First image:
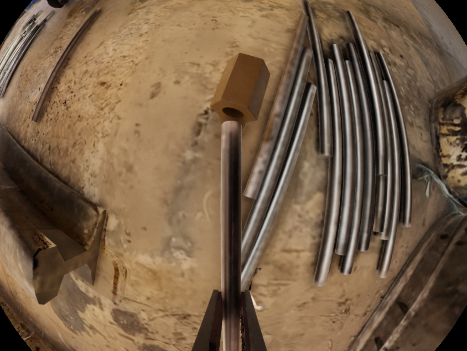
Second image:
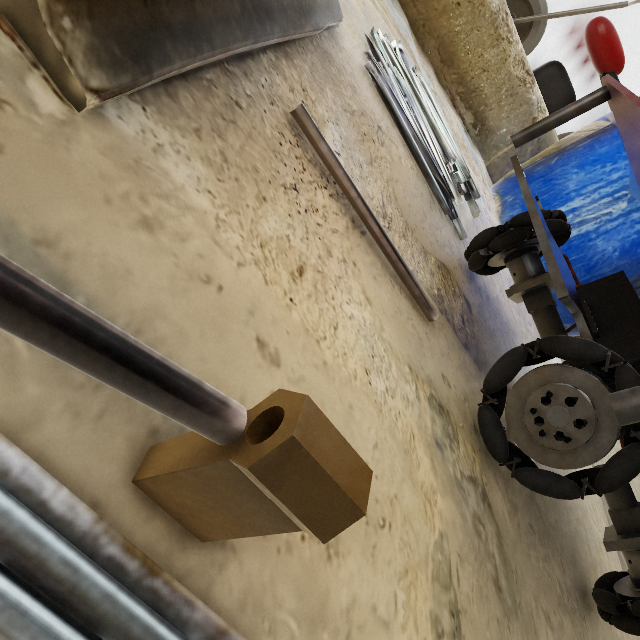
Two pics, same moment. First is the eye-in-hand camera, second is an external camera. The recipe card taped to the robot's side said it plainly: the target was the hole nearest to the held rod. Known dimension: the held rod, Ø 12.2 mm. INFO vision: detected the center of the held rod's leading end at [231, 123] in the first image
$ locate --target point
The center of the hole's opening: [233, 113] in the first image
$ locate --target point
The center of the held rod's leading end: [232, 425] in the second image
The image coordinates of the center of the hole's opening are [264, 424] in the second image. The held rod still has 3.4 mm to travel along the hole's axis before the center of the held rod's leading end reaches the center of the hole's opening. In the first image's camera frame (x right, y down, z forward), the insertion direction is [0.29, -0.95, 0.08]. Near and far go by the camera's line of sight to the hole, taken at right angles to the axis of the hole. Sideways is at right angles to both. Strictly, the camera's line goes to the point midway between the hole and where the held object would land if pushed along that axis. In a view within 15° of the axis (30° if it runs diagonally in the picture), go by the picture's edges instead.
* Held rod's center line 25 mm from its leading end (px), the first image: [231, 163]
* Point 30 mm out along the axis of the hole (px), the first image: [217, 162]
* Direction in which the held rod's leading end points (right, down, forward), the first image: [0.00, -1.00, 0.09]
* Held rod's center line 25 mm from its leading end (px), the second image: [163, 385]
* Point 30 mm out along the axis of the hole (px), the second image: [192, 347]
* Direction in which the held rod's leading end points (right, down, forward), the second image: [0.58, 0.53, 0.62]
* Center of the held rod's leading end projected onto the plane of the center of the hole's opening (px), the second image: [240, 433]
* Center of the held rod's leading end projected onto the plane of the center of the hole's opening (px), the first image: [233, 118]

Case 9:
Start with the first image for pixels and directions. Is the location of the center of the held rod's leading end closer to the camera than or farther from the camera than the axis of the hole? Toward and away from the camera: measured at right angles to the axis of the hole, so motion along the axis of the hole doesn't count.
Farther

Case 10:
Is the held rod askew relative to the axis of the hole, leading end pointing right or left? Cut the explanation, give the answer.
Left

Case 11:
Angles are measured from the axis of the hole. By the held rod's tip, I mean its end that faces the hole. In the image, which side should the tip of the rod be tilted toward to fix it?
Right

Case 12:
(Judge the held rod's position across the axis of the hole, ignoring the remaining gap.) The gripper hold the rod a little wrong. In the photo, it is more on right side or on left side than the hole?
Right side

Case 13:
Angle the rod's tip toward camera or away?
toward

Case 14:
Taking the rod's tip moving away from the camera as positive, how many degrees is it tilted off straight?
3°

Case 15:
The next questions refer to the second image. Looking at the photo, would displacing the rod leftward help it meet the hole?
No

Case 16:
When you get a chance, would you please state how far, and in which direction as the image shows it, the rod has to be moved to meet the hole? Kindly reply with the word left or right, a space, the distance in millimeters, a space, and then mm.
right 6.4 mm
